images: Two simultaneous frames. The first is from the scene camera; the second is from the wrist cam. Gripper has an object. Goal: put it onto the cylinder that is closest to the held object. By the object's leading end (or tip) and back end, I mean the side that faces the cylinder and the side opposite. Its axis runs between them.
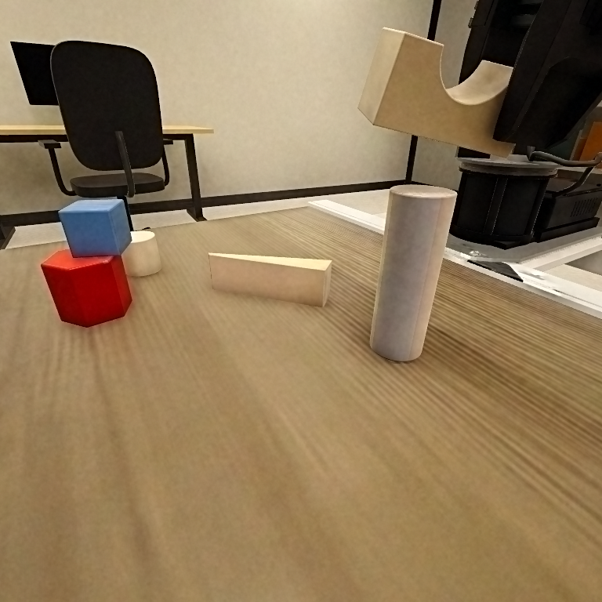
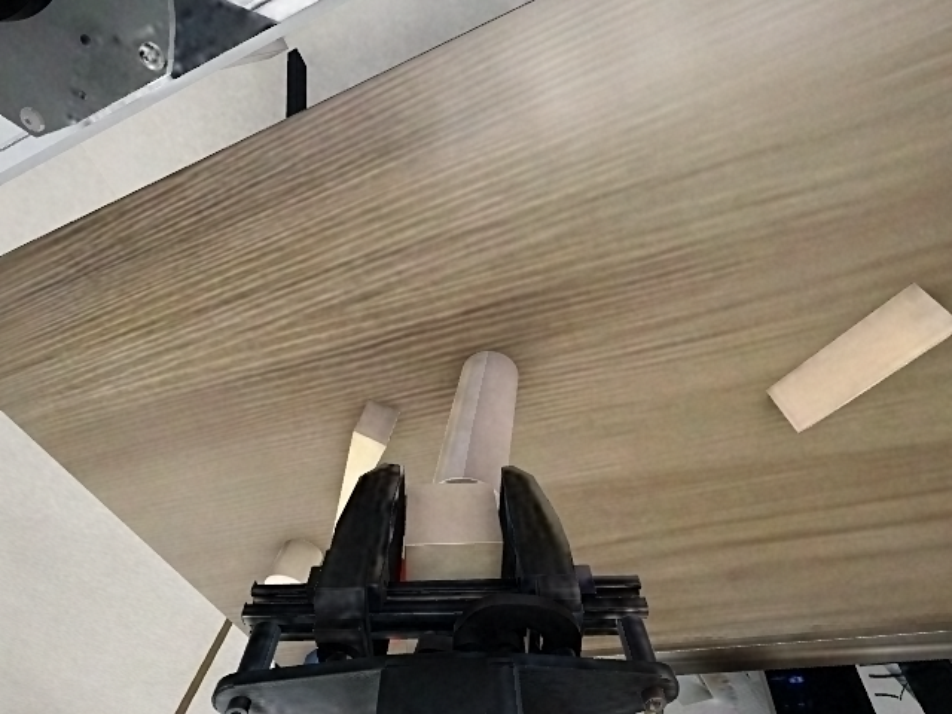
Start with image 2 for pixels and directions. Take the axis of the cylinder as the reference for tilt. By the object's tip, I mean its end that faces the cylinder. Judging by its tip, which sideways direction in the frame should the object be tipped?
Right
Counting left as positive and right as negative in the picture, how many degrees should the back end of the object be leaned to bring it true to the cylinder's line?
11°
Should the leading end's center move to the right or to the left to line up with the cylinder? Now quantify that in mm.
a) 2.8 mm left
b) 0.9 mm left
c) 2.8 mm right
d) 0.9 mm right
c
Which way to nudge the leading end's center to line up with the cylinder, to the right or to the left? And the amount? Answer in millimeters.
2.8 mm right
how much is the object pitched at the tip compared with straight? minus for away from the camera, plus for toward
-13°
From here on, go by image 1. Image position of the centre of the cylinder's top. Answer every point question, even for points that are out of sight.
(422, 189)
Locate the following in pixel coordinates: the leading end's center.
(430, 132)
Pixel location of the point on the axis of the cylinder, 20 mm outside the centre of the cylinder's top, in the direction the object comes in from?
(431, 141)
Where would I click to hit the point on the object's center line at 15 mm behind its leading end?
(447, 94)
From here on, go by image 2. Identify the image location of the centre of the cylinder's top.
(465, 505)
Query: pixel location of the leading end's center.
(448, 555)
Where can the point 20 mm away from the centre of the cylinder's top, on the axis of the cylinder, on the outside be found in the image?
(457, 548)
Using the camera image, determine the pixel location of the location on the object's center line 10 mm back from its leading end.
(449, 576)
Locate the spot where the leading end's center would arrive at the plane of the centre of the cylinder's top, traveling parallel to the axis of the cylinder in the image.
(458, 504)
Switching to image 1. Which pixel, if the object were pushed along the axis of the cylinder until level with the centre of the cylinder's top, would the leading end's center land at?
(420, 188)
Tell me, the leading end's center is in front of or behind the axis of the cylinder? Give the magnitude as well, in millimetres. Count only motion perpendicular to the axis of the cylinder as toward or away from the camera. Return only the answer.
2.6 mm behind
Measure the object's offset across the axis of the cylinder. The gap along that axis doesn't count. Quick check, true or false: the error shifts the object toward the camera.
False
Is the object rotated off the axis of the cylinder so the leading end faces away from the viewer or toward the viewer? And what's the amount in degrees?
7° away
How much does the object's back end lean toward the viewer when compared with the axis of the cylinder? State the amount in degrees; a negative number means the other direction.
7
